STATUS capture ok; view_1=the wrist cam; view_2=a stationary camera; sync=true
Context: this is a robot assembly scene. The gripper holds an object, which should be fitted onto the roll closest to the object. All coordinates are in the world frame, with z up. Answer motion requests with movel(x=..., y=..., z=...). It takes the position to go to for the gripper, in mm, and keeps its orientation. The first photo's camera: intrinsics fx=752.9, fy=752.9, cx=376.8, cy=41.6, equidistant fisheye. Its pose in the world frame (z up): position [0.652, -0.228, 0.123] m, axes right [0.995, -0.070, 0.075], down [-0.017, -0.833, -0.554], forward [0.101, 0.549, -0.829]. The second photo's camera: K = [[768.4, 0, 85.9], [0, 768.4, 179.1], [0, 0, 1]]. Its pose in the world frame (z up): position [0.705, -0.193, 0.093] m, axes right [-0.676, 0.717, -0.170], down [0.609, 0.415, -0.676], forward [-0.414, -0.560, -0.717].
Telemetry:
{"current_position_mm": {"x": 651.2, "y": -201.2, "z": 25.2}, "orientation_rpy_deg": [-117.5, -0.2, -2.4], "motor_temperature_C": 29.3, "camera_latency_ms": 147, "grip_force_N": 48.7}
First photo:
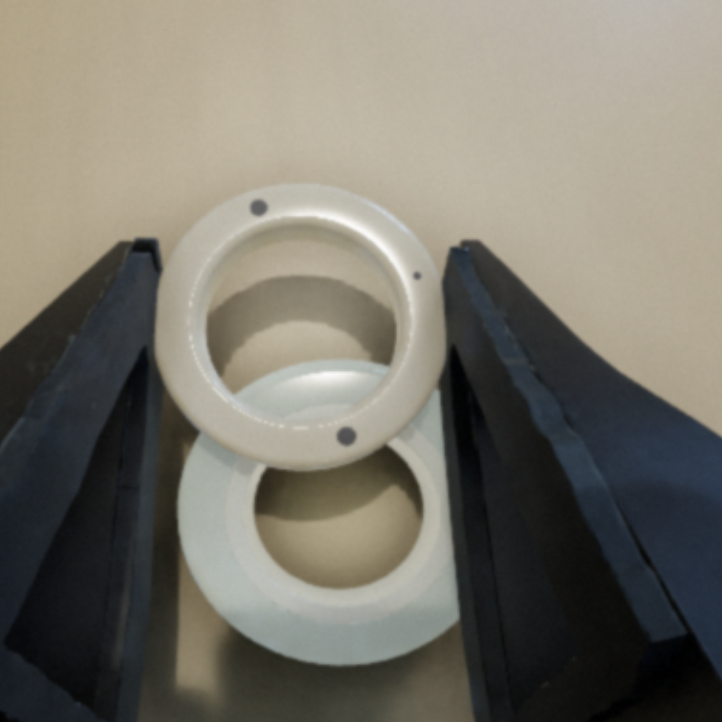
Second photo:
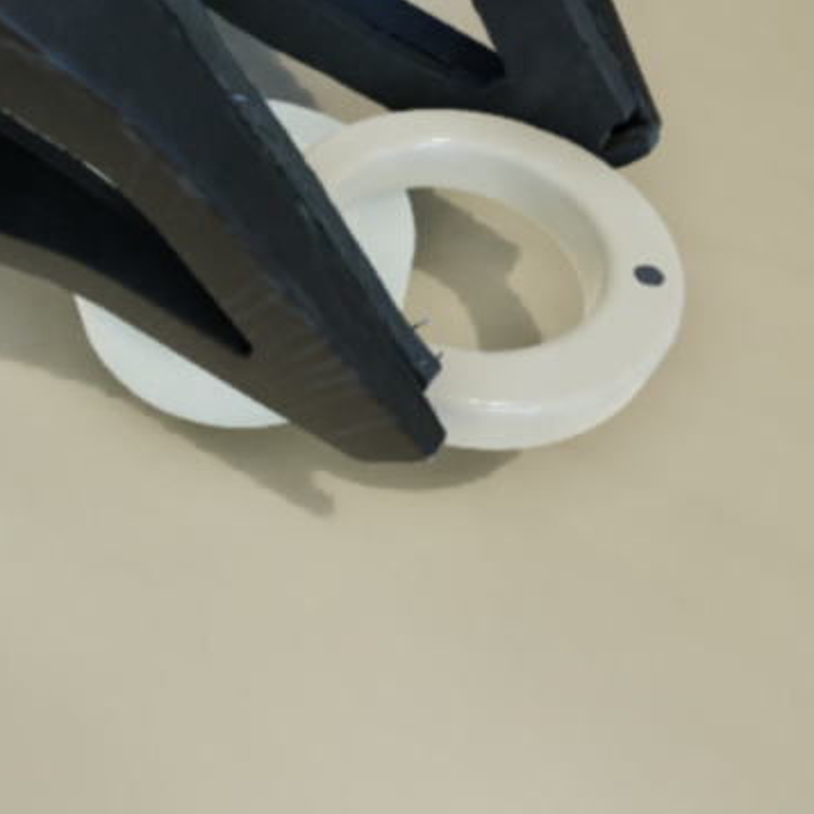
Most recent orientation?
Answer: [-117.5, -0.2, -2.4]
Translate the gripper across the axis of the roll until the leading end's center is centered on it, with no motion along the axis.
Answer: movel(x=655.4, y=-226.8, z=25.2)
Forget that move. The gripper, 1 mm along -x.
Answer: movel(x=650.2, y=-201.2, z=25.2)
